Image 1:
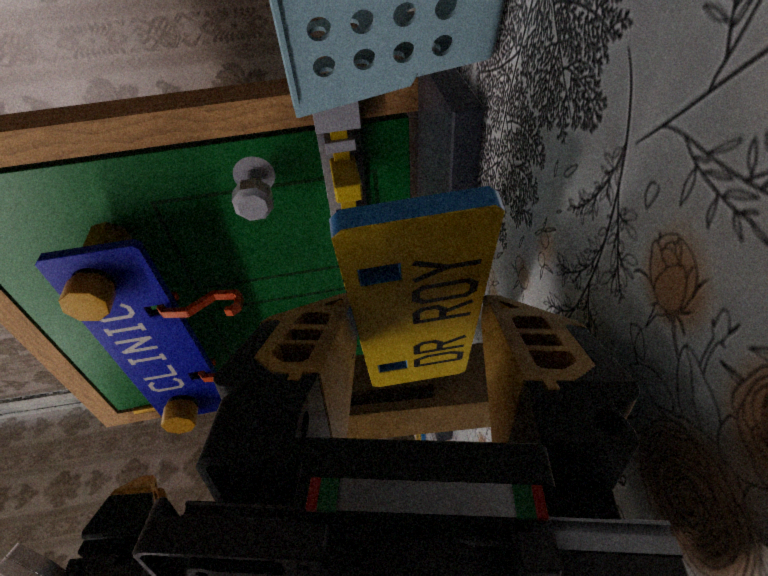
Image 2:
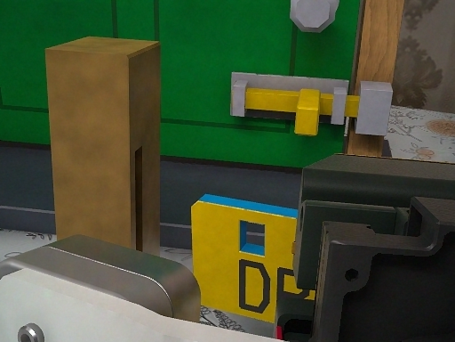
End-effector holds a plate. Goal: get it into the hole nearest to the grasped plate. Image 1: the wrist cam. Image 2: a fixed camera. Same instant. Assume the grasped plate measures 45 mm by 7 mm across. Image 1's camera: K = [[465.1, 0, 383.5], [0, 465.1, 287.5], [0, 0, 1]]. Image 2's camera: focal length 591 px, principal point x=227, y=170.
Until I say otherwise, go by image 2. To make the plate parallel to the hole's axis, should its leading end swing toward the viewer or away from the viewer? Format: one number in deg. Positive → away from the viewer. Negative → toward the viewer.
-11
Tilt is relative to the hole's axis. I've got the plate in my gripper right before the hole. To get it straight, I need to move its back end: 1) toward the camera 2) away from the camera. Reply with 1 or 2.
2
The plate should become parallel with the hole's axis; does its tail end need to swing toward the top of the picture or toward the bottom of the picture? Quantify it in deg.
up, 4°
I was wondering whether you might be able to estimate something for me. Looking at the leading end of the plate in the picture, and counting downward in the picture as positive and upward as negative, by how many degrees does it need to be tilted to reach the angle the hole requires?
+4°
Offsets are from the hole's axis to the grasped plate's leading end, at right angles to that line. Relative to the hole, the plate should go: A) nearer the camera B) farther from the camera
A
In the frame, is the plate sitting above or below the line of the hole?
Below
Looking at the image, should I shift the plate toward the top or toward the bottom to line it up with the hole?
Shift it toward the top of the image.
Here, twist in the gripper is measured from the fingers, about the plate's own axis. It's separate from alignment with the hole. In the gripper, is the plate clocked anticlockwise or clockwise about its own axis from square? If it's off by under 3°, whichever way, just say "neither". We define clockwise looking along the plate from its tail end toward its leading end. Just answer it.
anticlockwise
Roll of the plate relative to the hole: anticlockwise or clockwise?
anticlockwise
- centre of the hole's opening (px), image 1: x=390, y=394
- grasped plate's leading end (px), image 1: x=417, y=373
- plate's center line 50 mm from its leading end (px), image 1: x=417, y=330
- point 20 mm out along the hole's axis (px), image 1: x=388, y=374
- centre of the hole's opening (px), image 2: x=139, y=205
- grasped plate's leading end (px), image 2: x=196, y=249
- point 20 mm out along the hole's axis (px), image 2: x=189, y=211
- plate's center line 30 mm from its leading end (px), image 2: x=270, y=265
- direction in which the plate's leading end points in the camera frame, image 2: [-0.92, -0.14, 0.36]
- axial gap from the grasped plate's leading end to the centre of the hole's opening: 24.1 mm
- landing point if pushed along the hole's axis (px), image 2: x=136, y=241
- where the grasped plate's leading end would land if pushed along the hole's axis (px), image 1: x=417, y=398
